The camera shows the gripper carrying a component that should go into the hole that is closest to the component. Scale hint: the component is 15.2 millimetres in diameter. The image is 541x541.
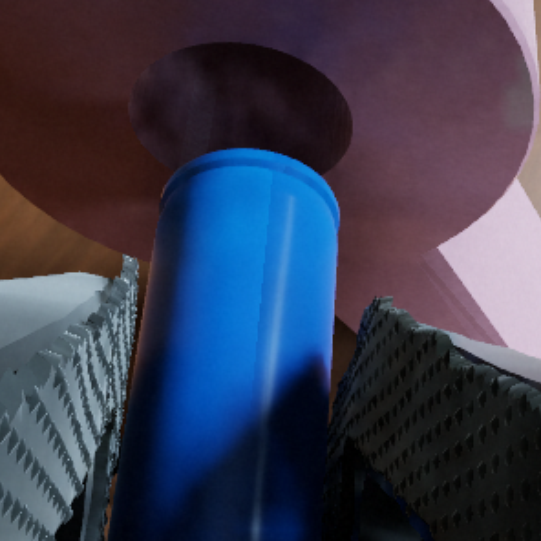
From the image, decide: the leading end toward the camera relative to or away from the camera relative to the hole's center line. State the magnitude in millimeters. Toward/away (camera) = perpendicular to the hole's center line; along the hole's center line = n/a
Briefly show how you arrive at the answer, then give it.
Leading end at (250, 210), hole at (240, 123)
Gap along the axis ≈ 8.9 mm
Pushed straight in, it lands at (260, 131)
Its miss has a component of 5.4 px away from the camera
Scale that way ≈ 7.29 px/mm
Offset = 5.4 / 7.29 = 0.7 mm
=> away, 0.7 mm

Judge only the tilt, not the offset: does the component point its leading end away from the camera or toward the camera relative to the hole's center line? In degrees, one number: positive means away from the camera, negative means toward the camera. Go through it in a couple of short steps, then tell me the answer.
If it were straight, the component would be seen about 54° from end-on
It's seen about 49° from end-on
Its rear end leans 54 - 49 = 5° toward the camera, so its leading end points away from the camera
=> 5

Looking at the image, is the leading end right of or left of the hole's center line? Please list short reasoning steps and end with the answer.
Leading end at (250, 210), hole at (240, 123)
Gap along the axis ≈ 8.9 mm
Pushed straight in, it lands at (260, 131)
Its miss has a component of 20.7 px right
Scale that way ≈ 11.21 px/mm
Offset = 20.7 / 11.21 = 1.8 mm
=> right

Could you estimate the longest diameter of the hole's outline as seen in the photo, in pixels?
225 px

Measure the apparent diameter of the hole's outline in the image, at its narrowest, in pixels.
147 px

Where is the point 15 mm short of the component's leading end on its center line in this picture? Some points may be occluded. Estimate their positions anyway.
(234, 358)

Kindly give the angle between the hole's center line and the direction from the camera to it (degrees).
49 degrees

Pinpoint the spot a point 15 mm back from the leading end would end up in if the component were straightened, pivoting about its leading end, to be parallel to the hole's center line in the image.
(229, 366)

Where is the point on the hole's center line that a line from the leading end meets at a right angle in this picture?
(229, 202)
